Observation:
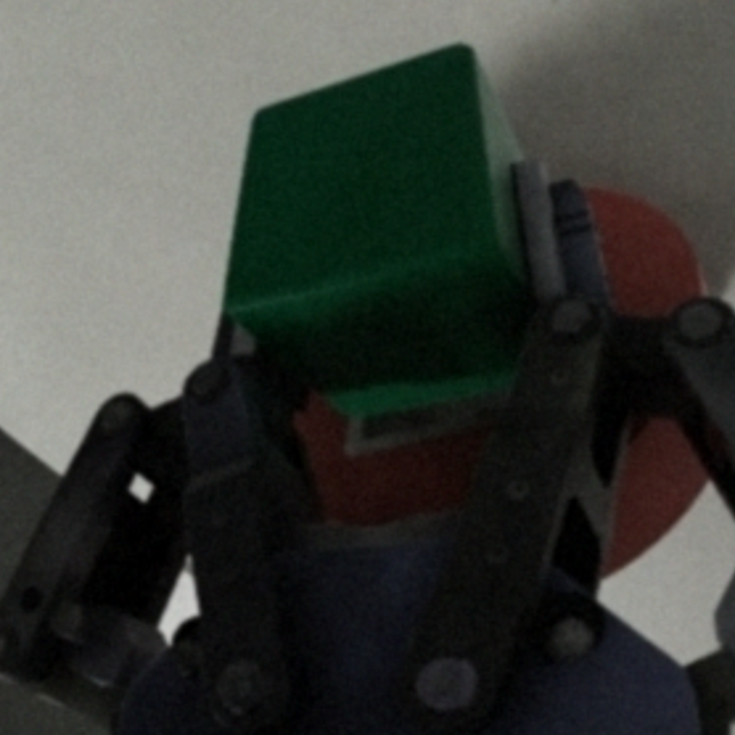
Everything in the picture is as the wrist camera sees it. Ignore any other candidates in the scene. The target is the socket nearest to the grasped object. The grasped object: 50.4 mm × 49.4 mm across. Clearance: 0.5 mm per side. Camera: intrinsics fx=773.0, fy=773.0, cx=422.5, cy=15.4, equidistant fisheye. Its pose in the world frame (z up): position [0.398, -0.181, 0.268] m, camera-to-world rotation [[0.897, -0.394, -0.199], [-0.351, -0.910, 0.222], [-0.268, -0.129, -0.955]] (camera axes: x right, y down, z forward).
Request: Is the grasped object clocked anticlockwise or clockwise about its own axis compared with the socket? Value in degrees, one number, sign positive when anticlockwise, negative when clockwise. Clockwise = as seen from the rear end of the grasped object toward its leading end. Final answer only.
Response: -2
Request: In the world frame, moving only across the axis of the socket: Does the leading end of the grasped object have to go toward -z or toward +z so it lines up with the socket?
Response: -z
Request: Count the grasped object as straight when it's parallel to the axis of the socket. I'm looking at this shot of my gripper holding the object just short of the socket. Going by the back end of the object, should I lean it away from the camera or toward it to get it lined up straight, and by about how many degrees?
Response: Away from the camera, 18°
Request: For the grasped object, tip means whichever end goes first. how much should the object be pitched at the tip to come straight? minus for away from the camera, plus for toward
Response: +18°
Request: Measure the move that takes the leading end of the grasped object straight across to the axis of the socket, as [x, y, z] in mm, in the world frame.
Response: [-1.9, 1.7, -2.9]
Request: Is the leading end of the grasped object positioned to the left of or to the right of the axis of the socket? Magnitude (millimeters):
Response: 0.5 mm right
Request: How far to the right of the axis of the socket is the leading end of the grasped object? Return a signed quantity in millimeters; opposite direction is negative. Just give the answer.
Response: 0.5
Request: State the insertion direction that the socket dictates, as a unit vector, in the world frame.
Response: [0.00, -0.87, -0.50]
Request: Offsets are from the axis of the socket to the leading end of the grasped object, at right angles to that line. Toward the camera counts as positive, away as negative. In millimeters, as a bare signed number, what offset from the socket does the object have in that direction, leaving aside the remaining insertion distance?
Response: 3.8
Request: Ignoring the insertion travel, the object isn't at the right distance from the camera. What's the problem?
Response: It's too close to the camera.
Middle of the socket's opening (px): (466, 334)
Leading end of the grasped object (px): (448, 302)
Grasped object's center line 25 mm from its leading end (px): (405, 242)
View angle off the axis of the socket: 51°
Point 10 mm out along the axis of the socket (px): (448, 306)
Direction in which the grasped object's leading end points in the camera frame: [0.37, 0.74, 0.57]
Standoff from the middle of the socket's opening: 13.8 mm
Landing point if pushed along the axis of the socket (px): (473, 341)
